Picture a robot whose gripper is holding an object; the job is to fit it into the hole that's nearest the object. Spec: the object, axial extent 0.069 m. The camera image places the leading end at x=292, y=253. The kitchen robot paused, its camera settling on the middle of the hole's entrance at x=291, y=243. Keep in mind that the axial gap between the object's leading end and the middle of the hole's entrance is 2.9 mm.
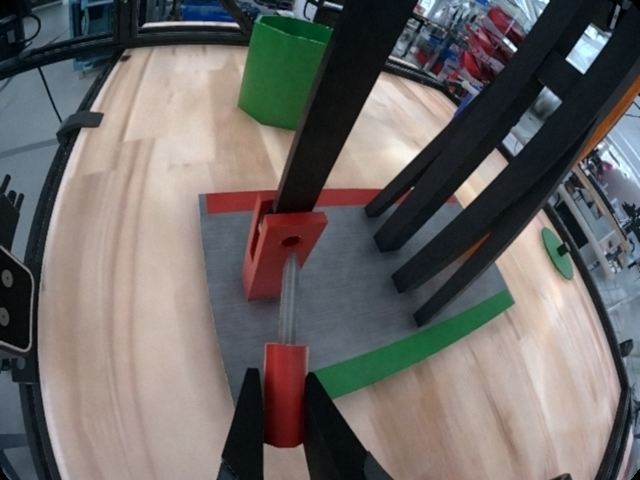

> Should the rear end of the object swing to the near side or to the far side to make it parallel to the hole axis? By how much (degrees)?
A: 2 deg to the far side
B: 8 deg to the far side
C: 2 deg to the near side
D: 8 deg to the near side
D
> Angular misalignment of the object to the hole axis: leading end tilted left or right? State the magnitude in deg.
right, 21 deg
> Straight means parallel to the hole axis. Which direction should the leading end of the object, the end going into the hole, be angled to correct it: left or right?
left
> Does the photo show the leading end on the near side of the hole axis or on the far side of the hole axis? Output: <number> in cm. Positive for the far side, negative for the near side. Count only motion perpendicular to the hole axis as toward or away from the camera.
0.21
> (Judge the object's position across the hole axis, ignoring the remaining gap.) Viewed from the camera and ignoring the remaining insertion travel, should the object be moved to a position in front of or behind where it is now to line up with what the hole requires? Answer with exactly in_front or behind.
in_front
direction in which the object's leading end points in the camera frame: [0.04, -0.94, 0.35]
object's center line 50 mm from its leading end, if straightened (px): x=337, y=388
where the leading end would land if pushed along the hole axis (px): x=290, y=246
